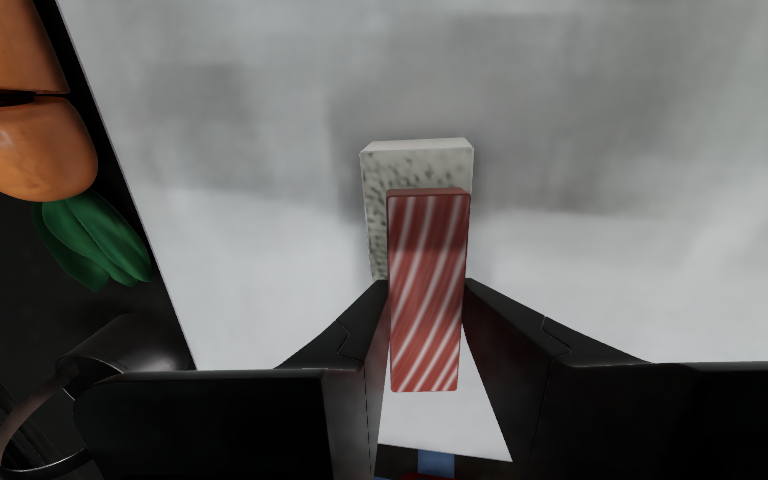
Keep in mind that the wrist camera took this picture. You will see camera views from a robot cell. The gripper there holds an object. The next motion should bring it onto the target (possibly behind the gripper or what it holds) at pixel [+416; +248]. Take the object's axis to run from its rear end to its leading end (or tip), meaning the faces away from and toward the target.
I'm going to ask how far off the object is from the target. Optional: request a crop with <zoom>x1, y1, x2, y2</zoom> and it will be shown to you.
<zoom>280, 100, 650, 470</zoom>
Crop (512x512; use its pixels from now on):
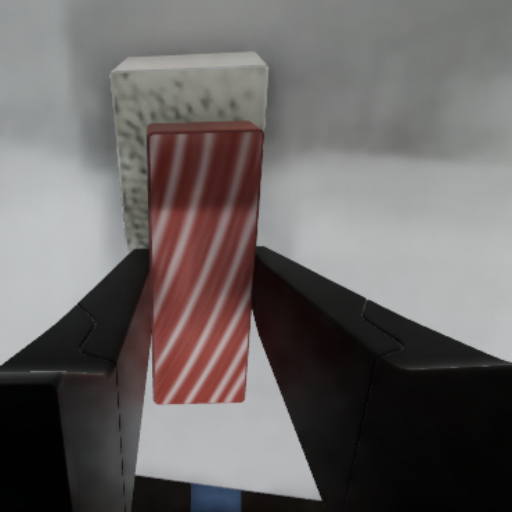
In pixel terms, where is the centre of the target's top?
[189, 205]
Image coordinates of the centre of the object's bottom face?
[196, 262]
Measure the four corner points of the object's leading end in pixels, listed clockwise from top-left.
[145, 122], [252, 119], [236, 373], [152, 375]
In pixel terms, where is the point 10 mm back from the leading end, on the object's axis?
[201, 283]
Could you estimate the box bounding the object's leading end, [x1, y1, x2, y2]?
[145, 119, 252, 375]
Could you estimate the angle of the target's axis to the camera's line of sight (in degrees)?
27°
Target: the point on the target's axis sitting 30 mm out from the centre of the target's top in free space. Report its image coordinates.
[184, 274]
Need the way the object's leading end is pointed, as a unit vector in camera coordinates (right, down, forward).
[0.00, -0.34, 0.94]
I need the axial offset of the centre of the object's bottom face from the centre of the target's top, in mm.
5.7 mm
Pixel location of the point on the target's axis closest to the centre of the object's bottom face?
[188, 215]
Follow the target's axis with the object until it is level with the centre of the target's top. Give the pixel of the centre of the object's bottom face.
[196, 250]
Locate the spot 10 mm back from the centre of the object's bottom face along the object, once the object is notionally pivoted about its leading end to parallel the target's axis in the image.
[196, 286]
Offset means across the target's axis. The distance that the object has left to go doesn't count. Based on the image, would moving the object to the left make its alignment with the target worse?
No
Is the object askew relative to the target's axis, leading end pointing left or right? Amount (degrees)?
Left, 8°
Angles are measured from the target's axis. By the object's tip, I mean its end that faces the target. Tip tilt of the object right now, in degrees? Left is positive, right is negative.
+8°
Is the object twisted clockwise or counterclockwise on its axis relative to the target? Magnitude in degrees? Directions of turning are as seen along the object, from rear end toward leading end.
Clockwise, 1°
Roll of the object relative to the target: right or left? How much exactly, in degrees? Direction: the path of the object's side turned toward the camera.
Right, 1°
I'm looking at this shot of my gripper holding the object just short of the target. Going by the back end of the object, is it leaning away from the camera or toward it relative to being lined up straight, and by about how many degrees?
Toward the camera, 6°
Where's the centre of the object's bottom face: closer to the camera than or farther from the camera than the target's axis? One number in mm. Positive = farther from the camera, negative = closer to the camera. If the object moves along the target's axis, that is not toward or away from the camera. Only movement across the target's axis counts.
+14.0
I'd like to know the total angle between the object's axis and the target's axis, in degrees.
10°
